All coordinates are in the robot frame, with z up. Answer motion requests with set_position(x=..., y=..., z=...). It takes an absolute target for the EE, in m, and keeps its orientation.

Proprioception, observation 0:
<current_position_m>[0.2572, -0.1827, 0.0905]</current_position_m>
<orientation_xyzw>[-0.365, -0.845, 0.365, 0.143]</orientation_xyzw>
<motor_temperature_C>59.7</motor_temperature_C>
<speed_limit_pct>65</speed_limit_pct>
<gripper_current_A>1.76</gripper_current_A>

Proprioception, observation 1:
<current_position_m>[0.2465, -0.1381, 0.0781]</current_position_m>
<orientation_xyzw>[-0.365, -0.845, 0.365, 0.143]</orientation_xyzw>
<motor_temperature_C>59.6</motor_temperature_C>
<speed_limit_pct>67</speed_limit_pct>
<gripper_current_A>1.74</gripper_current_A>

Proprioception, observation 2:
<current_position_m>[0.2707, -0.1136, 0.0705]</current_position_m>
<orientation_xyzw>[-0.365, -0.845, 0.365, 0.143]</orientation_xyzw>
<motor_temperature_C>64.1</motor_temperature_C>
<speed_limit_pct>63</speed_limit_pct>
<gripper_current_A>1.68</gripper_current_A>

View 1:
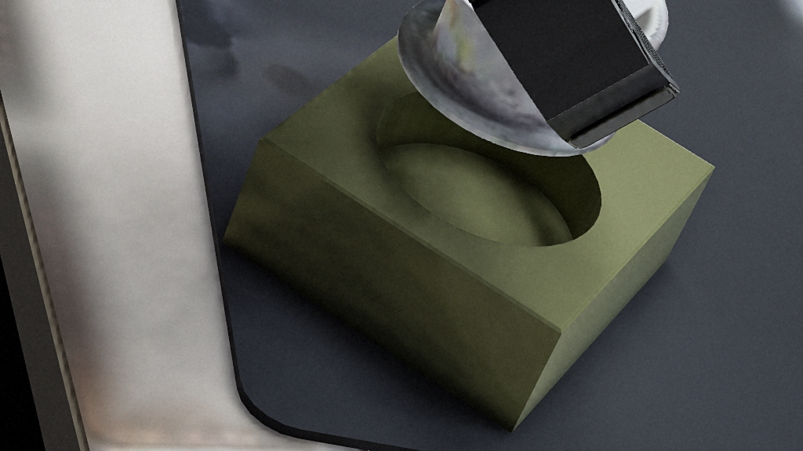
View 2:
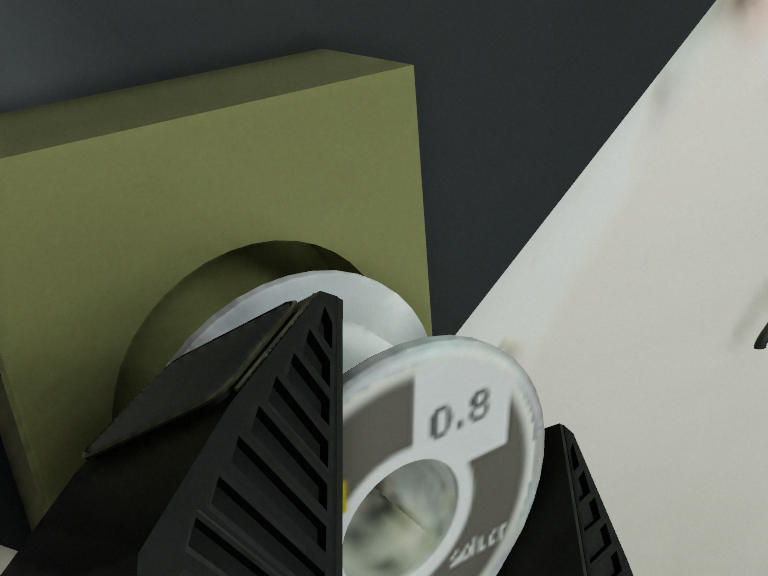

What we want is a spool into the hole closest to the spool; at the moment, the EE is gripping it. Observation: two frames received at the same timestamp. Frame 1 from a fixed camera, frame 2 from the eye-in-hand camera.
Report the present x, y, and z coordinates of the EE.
[0.2707, -0.1136, 0.0705]
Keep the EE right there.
set_position(x=0.2707, y=-0.1136, z=0.0705)
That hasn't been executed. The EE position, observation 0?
[0.2572, -0.1827, 0.0905]
